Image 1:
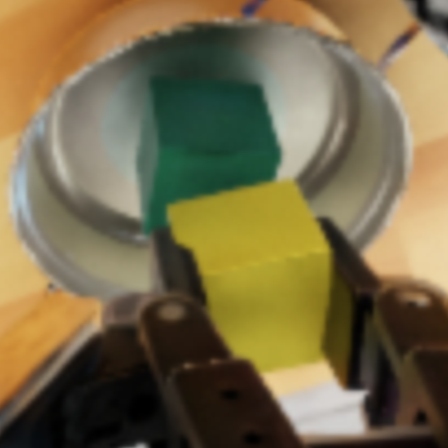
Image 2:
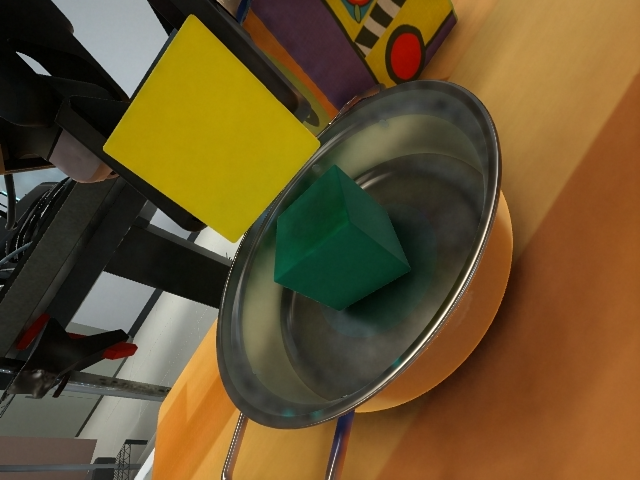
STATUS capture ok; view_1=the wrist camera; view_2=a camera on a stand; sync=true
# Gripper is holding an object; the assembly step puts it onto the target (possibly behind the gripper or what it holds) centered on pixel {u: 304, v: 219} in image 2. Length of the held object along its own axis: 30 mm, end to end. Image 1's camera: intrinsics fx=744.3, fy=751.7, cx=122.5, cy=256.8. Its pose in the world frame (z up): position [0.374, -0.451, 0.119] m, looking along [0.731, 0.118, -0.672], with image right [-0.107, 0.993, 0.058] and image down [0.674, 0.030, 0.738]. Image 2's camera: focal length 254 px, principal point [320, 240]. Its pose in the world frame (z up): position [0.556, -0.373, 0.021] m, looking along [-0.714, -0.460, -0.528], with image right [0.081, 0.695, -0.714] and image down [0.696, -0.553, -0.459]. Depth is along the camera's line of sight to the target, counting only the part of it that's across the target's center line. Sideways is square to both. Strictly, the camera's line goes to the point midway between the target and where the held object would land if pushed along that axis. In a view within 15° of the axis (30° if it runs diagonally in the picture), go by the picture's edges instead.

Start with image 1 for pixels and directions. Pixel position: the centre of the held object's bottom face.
[236, 242]

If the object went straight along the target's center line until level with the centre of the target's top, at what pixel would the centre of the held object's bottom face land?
[228, 202]

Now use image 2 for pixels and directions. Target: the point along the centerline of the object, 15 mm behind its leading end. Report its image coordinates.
[230, 144]

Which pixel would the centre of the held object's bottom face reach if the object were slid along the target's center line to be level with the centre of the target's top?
[315, 212]

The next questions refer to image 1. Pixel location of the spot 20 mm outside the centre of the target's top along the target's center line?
[222, 259]

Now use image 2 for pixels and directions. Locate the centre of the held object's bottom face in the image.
[278, 185]

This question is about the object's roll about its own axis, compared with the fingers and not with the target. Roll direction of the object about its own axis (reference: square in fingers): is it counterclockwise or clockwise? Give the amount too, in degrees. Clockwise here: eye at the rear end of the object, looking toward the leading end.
10° counterclockwise

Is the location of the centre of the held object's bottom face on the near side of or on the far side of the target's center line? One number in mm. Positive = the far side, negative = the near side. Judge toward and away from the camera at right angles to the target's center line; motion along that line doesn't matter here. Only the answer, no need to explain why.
-3

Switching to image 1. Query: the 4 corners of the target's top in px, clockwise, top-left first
[159, 149], [285, 155], [255, 243], [142, 239]

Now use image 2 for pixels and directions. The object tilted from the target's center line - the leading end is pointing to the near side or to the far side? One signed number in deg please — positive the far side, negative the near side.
-12

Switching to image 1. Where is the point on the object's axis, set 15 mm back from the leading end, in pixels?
[249, 280]

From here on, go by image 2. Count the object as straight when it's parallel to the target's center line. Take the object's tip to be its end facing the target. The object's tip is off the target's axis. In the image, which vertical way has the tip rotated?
Down

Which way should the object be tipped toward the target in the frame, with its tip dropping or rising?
rising

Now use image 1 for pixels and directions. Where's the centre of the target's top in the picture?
[210, 199]

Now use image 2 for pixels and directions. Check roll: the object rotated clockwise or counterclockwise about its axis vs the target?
Counterclockwise

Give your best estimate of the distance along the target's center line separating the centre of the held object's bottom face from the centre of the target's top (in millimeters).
14

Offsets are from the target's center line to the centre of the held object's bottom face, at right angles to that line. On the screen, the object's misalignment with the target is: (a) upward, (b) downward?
(a) upward

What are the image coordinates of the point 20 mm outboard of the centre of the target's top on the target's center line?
[247, 181]

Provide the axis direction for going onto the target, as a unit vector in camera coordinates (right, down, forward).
[0.71, 0.46, 0.53]

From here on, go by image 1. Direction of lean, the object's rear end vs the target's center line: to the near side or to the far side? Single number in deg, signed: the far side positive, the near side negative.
-13
